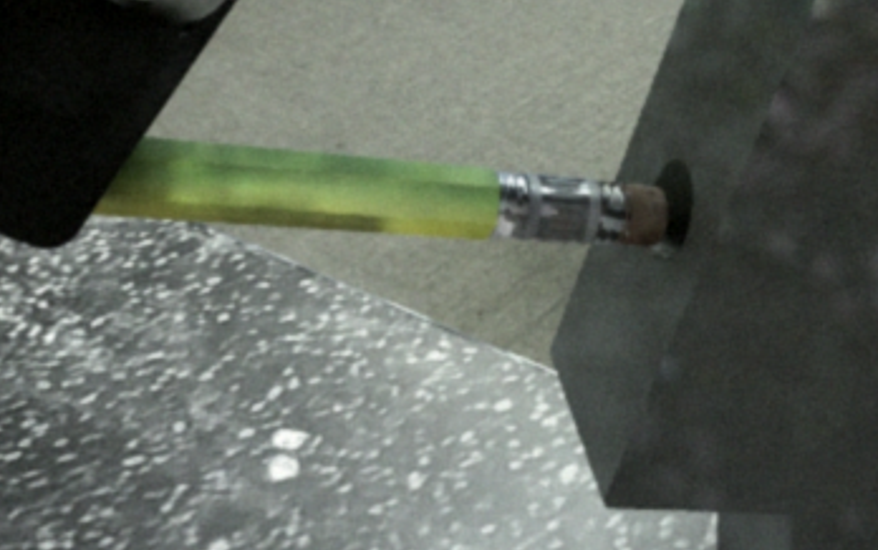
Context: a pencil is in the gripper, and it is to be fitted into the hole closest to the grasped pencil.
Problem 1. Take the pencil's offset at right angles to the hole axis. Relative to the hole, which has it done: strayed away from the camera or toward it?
toward

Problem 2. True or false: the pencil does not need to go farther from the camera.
False

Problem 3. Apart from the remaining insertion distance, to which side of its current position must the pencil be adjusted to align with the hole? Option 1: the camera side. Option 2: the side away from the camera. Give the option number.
2

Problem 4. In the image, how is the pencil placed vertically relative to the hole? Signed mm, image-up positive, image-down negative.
-1 mm

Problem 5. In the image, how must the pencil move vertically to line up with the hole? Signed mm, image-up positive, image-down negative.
+1 mm

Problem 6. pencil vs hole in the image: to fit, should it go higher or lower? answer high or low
high

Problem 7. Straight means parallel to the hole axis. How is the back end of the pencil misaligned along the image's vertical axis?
Tilted down

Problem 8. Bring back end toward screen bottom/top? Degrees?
Toward screen top, 4°
